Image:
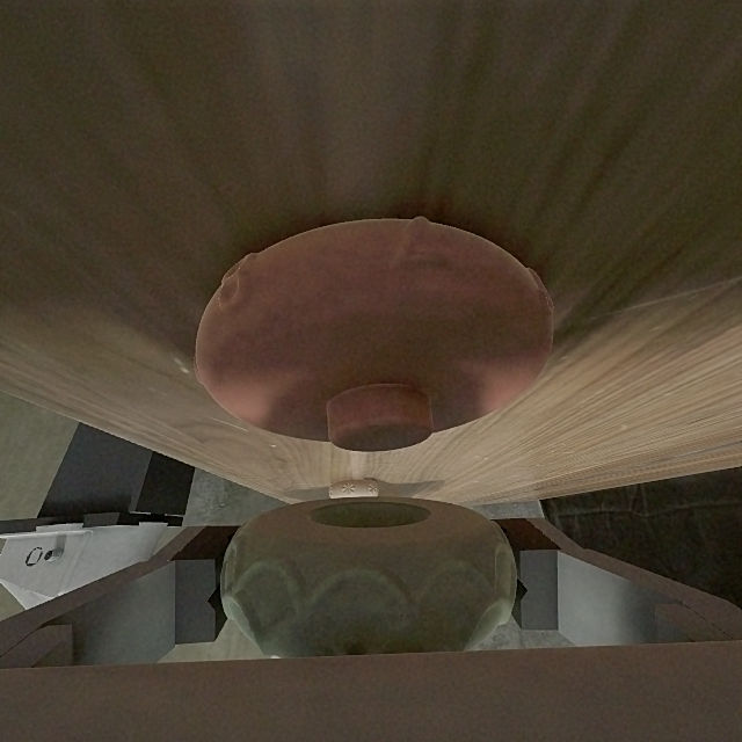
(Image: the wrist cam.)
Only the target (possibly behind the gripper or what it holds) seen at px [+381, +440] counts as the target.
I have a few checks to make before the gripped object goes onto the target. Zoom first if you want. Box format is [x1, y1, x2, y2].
[160, 352, 550, 742]
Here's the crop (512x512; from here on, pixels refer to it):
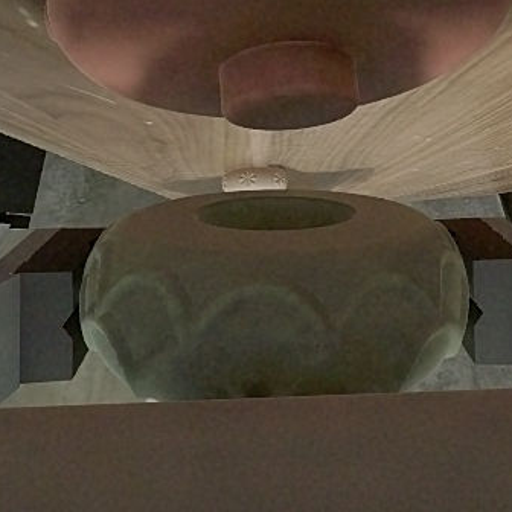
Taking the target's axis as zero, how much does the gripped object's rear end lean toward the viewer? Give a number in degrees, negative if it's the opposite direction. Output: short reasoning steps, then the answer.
If it were straight, the gripped object would be seen about 87° from end-on
It's seen about 101° from end-on
Its rear end leans 101 - 87 = 14° away from the viewer, so its leading end points toward the viewer
Answer: -14
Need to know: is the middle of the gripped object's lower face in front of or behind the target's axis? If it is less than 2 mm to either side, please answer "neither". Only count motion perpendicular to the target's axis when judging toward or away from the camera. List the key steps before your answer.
Leading end at (274, 209), target at (291, 115)
Gap along the axis ≈ 14.8 mm
Pushed straight on, it lands at (270, 134)
Its miss has a component of 17.3 px away from the viewer
Scale that way ≈ 1.22 px/mm
Offset = 17.3 / 1.22 = 14.2 mm
Answer: behind
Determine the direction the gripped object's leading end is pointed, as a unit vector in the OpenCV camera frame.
[-0.01, -0.96, 0.27]
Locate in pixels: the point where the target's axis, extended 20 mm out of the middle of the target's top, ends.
(302, 238)
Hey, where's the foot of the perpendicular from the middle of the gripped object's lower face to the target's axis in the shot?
(299, 203)
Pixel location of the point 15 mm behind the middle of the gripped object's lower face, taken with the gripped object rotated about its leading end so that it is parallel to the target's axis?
(280, 302)
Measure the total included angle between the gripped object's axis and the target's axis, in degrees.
14
